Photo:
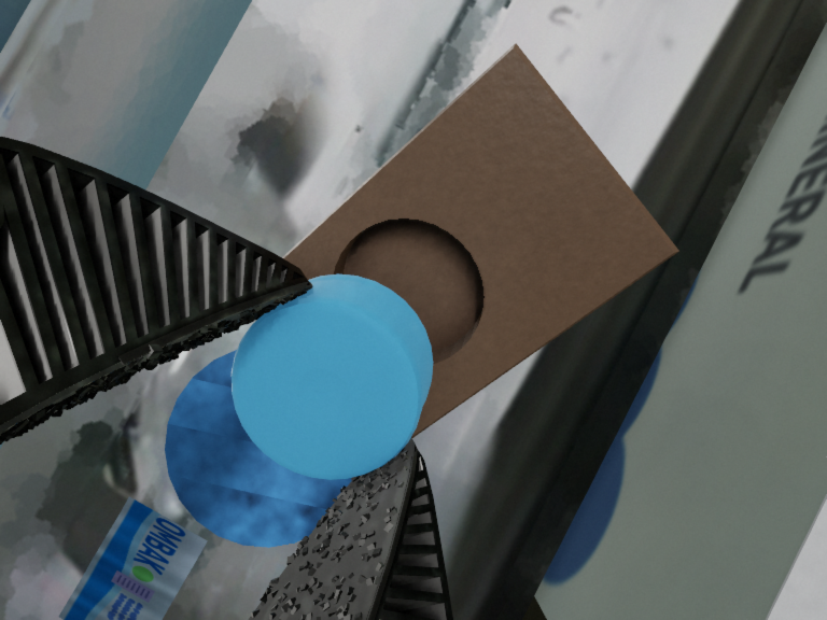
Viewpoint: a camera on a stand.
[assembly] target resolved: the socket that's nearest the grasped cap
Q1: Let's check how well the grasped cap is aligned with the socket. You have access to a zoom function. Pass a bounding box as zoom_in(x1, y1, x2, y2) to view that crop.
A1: zoom_in(130, 160, 550, 580)
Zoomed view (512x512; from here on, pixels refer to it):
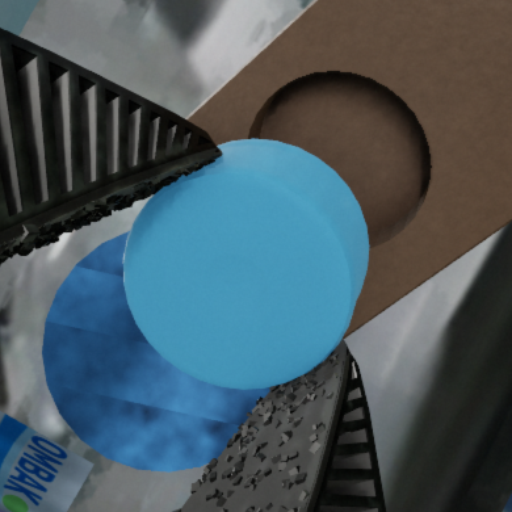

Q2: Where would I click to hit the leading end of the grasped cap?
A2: (260, 245)

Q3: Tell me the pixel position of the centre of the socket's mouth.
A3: (336, 165)

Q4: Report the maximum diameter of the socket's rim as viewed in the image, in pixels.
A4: 188 px

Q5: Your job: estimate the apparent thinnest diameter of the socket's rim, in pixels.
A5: 176 px

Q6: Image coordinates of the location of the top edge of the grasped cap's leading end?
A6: (257, 138)

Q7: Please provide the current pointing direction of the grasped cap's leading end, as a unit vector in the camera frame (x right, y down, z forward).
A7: [0.11, -0.26, 0.96]

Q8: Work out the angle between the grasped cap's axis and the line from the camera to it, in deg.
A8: 24 degrees

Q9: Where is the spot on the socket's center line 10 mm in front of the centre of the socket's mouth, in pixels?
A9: (326, 180)

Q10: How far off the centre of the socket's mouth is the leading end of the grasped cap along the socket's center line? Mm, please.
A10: 35.0 mm

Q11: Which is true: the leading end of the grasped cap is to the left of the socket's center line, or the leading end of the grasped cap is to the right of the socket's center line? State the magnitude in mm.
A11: left, 5.1 mm

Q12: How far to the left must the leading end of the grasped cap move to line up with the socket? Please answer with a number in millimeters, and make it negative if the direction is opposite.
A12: -5.1

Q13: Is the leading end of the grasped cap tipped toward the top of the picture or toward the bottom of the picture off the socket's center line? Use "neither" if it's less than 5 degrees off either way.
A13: neither

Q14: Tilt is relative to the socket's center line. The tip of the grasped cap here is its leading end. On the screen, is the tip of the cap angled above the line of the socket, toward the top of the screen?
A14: No

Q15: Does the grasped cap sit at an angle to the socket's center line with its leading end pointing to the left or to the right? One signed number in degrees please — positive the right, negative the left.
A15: -4

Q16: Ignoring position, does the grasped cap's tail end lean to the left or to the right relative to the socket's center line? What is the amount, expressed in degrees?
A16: right, 4 degrees

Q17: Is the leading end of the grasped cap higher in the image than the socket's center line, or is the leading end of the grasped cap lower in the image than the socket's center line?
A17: lower
